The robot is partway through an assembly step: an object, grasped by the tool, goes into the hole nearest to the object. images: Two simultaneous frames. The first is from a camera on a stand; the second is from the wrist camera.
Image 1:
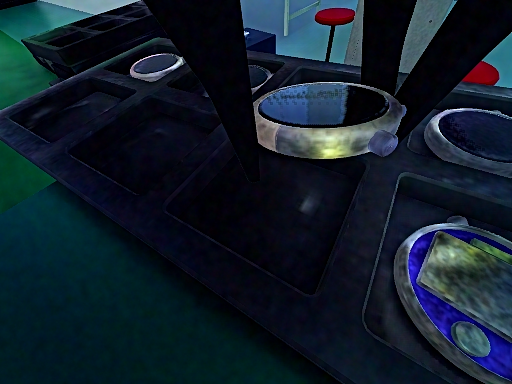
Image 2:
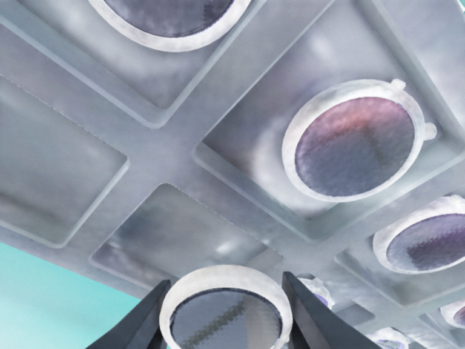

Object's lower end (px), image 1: [316, 126]
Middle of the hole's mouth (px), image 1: [268, 183]
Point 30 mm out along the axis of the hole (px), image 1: [265, 119]
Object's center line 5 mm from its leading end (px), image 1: [318, 111]
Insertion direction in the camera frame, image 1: [0.08, 0.59, 0.80]
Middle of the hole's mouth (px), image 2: [187, 261]
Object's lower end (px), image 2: [226, 309]
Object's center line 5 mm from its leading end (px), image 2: [226, 321]
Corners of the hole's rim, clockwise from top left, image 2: [163, 179], [289, 260], [201, 312], [85, 261]
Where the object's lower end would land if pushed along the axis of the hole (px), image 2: [227, 257]
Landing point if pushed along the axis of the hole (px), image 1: [308, 170]

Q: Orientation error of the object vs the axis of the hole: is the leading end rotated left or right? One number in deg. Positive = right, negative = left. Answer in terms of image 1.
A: 3

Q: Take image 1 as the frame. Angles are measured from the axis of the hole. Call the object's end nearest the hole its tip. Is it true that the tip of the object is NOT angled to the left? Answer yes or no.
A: yes

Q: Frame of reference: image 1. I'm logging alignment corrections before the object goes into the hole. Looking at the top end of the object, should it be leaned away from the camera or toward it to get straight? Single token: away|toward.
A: toward

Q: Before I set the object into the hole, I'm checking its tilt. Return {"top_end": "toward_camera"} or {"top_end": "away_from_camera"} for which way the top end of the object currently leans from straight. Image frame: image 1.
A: {"top_end": "away_from_camera"}

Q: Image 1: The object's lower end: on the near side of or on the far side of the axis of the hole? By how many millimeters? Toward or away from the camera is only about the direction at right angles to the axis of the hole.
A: Far side, 8.4 mm

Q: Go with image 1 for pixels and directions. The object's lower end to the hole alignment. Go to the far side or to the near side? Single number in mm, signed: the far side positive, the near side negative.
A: -8.4

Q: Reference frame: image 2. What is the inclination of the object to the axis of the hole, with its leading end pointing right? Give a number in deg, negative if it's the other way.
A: 0
